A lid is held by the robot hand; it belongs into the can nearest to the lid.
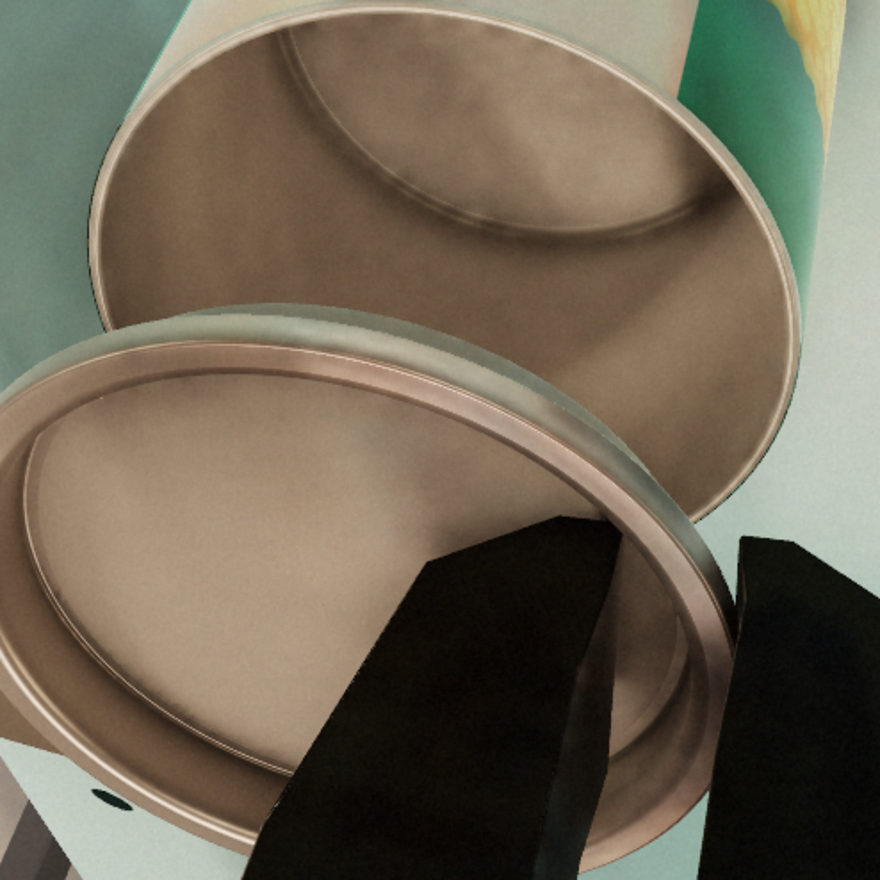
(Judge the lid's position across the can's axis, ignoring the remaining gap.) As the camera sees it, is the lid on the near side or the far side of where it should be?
the far side
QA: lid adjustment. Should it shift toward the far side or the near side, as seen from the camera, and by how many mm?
Near side, 8.1 mm
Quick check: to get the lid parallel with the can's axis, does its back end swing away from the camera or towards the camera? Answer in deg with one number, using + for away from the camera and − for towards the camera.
-1
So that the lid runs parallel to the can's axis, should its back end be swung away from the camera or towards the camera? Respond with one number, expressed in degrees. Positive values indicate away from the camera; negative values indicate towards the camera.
-1
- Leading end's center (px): (355, 571)
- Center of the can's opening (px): (433, 326)
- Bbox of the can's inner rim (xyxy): [101, 13, 784, 570]
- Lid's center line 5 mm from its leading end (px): (339, 618)
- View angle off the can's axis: 41°
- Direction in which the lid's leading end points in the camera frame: [0.23, -0.72, 0.66]
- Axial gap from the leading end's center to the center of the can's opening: 21.2 mm
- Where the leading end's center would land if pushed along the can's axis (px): (413, 395)
